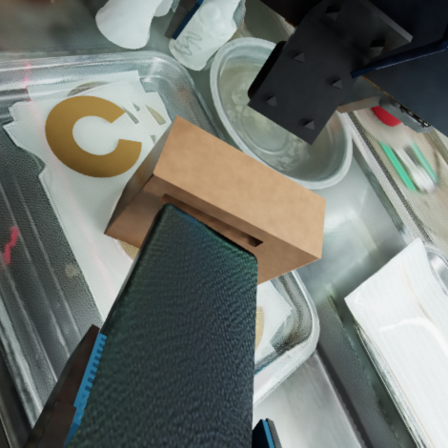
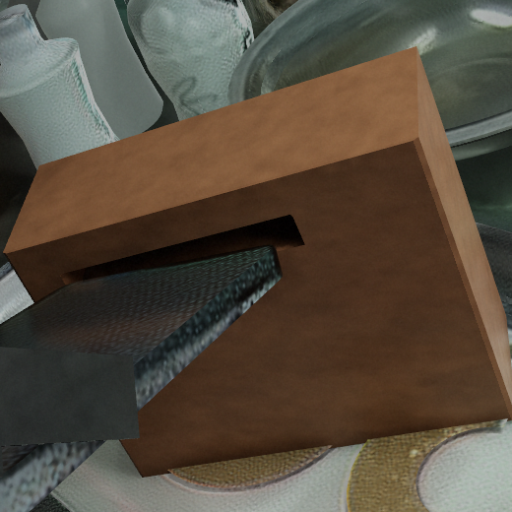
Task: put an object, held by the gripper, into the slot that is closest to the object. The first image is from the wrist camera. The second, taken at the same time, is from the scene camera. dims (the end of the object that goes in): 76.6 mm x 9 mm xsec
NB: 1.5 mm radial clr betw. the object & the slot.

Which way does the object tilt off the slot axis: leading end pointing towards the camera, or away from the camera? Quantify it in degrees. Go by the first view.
away, 25 degrees
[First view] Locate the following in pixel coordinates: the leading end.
(210, 232)
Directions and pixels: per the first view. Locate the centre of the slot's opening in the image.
(212, 221)
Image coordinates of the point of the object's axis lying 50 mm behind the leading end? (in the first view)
(198, 284)
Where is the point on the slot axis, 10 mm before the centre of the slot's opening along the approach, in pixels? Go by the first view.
(209, 234)
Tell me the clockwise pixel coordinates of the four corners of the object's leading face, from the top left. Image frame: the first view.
(169, 200), (256, 254), (248, 262), (162, 209)
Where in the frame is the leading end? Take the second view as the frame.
(172, 276)
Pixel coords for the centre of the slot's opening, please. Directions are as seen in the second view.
(176, 260)
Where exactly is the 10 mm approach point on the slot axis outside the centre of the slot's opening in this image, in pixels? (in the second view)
(172, 280)
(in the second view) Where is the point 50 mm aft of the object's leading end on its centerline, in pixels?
(98, 330)
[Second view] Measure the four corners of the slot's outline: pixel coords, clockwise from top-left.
(59, 274), (291, 214), (305, 244), (75, 301)
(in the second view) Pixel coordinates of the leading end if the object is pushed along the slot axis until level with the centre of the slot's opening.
(176, 259)
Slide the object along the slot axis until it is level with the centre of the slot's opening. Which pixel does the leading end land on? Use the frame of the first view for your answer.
(213, 221)
